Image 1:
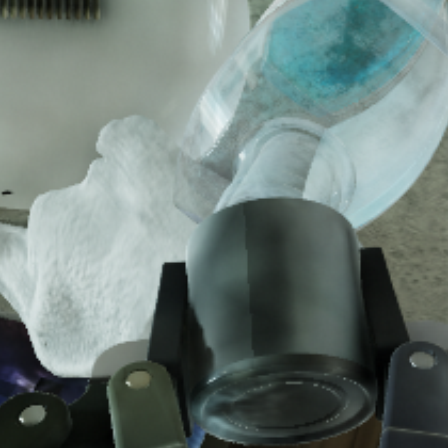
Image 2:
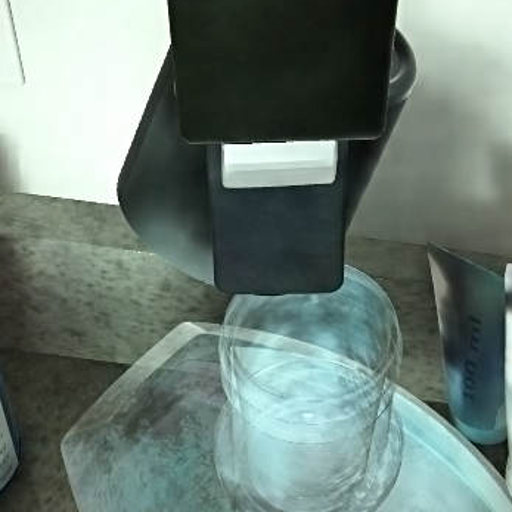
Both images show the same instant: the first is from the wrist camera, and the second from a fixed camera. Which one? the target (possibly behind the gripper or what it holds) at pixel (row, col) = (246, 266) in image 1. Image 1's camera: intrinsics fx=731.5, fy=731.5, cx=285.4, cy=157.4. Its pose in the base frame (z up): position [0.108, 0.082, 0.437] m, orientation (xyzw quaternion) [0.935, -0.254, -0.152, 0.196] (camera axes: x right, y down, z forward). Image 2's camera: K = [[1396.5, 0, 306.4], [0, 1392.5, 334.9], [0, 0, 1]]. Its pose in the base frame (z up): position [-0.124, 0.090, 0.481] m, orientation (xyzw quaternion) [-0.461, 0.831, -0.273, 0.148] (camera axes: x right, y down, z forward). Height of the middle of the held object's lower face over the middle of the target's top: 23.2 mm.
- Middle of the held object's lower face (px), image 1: (272, 248)
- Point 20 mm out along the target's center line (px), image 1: (250, 287)
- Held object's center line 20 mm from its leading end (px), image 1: (278, 319)
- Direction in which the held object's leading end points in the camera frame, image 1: [-0.08, -0.74, 0.67]
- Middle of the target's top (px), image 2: (310, 326)
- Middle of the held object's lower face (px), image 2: (227, 220)
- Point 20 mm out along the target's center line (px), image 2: (310, 260)
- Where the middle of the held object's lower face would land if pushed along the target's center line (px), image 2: (232, 297)
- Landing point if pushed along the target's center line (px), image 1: (289, 202)
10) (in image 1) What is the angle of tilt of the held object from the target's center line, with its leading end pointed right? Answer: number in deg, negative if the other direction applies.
-20
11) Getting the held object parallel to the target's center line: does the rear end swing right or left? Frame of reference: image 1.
Left
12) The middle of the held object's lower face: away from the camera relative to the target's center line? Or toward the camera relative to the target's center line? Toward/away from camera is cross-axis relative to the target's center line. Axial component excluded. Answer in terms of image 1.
Toward
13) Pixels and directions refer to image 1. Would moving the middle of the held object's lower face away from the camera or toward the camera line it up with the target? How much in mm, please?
16.6 mm away
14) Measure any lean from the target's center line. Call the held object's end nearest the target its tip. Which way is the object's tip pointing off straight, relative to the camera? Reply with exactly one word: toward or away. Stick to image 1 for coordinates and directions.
toward
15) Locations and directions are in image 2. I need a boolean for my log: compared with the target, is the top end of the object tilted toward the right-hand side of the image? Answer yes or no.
yes
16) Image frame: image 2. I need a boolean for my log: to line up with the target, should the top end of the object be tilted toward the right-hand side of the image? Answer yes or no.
no
